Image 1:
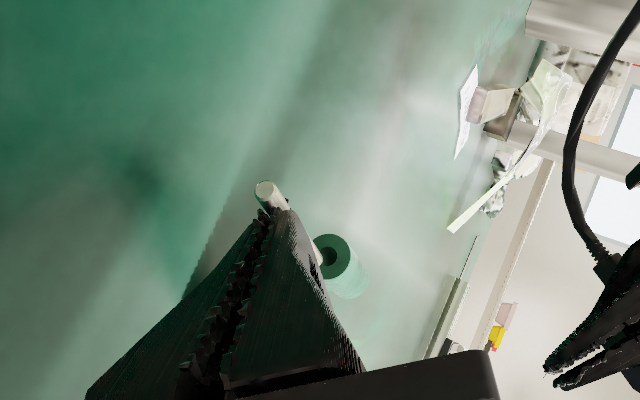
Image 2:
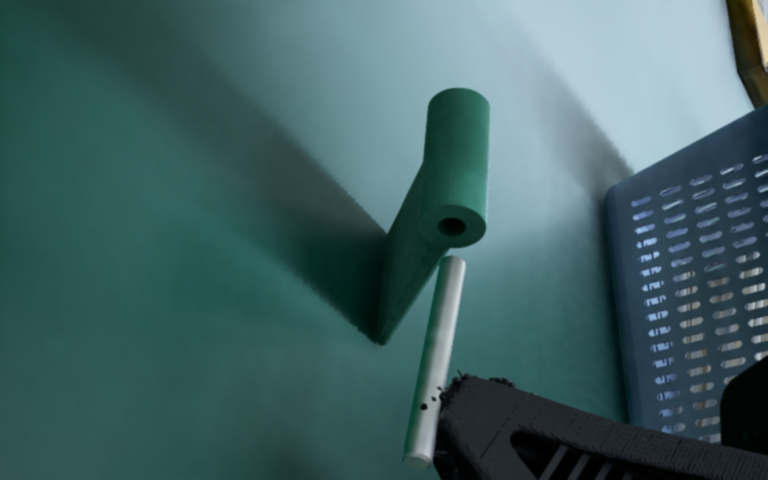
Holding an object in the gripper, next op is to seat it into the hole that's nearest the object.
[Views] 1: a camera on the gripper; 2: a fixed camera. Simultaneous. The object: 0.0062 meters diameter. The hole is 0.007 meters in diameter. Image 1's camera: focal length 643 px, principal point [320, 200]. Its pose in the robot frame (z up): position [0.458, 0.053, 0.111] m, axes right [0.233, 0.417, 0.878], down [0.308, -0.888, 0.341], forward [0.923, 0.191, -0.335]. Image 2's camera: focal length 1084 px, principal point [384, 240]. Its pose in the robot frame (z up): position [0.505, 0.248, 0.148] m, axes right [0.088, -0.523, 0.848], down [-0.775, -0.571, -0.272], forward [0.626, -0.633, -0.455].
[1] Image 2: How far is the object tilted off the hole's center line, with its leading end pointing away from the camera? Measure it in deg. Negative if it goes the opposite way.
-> 4
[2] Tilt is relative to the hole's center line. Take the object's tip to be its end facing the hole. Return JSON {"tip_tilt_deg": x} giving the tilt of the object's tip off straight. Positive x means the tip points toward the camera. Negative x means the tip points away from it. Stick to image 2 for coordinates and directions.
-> {"tip_tilt_deg": -4}
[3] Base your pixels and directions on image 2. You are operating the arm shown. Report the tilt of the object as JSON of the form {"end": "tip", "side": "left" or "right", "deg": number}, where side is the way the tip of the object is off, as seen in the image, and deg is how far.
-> {"end": "tip", "side": "right", "deg": 5}
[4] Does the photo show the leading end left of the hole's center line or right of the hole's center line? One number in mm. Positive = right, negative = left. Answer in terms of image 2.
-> 0.8
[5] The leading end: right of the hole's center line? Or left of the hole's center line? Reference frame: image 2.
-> right
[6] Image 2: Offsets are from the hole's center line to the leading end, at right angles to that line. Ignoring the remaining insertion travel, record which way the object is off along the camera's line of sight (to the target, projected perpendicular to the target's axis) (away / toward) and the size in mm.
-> Away, 4.0 mm
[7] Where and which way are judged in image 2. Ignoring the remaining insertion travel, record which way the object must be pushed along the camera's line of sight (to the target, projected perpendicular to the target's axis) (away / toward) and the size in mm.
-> Toward, 4.0 mm
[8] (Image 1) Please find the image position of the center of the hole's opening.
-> [327, 256]
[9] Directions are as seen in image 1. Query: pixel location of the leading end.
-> [314, 260]
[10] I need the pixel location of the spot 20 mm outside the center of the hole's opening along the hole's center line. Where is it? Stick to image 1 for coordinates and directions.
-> [313, 241]
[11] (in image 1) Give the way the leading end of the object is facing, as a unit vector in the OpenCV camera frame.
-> [0.22, 0.41, 0.88]
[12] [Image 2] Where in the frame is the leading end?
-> [453, 262]
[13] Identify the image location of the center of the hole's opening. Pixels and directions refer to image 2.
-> [451, 227]
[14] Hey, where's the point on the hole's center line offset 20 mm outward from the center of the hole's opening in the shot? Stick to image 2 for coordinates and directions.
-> [447, 295]
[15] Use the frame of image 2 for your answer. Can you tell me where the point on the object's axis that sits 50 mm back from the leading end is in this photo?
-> [420, 442]
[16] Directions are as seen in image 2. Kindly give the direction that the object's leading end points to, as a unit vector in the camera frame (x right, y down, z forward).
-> [0.18, -0.72, 0.67]
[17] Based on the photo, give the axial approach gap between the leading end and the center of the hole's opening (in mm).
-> 7.5 mm
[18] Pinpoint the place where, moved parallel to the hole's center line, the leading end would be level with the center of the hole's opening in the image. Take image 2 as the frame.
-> [454, 237]
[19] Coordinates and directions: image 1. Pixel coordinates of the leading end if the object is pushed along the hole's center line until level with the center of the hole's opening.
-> [319, 264]
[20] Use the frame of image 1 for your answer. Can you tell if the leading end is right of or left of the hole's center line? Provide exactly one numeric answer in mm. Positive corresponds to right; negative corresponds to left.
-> -2.9
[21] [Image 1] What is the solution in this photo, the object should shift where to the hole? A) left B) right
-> B
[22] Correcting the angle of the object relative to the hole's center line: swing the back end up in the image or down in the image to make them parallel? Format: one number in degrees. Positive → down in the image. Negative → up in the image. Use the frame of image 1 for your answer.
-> 6
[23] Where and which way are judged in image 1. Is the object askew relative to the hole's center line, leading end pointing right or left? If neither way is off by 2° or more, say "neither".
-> neither
